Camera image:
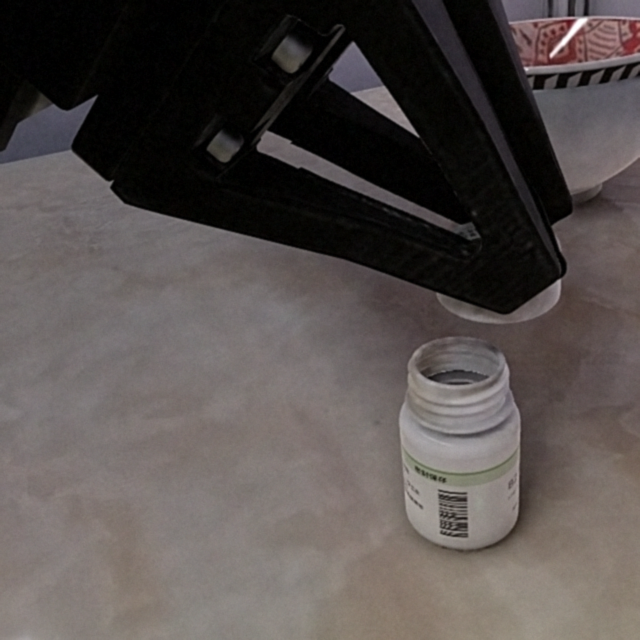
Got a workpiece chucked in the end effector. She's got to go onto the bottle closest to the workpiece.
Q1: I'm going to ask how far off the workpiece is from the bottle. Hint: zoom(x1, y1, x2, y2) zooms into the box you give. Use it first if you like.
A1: zoom(280, 180, 640, 540)
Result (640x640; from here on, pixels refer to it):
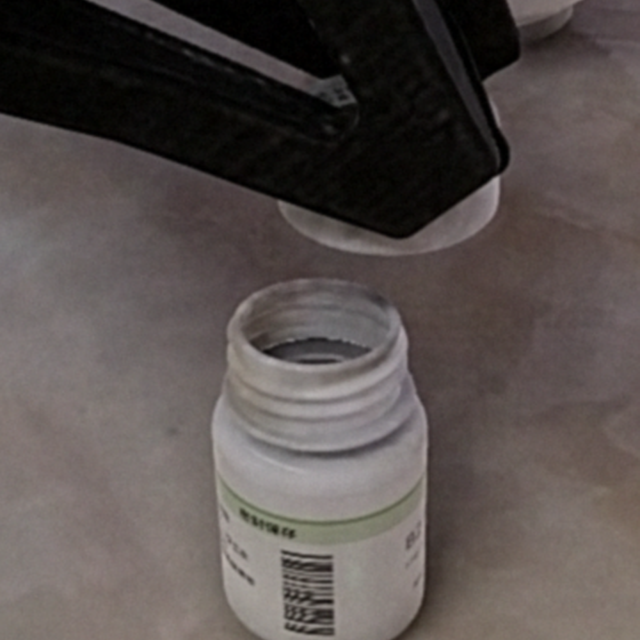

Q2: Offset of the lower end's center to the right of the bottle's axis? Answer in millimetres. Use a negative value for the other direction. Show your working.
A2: Lower end at (386,196), bottle at (314,321)
Gap along the axis ≈ 18.6 mm
Pushed straight on, it lands at (385,323)
Its miss has a component of 71.4 px to the right
Scale that way ≈ 7.83 px/mm
Offset = 71.4 / 7.83 = 9.1 mm
So: 9.1

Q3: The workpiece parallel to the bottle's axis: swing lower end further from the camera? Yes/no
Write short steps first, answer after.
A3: If it were straight, the workpiece would be seen about 62° from end-on
It's seen about 58° from end-on
Its back end leans 62 - 58 = 4° nearer to the camera, so its lower end points further from the camera
So: no

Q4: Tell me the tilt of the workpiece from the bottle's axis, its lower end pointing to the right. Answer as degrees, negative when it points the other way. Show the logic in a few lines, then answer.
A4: Lower end at (386,196)
10 mm back along its center line: (387,124)
If it were straight, that would be at (386,122)
The difference has a component of 0.8 px to the right
At about 8.66 px/mm, that's 0.8 / 8.66 = 0.1 mm
Its back end leans asin(0.1 / 10) = 1° that way, so its lower end points to the left
So: -1

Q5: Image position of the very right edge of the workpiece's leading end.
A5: (497,195)

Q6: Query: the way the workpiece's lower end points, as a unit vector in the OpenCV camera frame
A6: [0.12, 0.83, 0.54]

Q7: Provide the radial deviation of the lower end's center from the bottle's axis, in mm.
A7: 9.1 mm
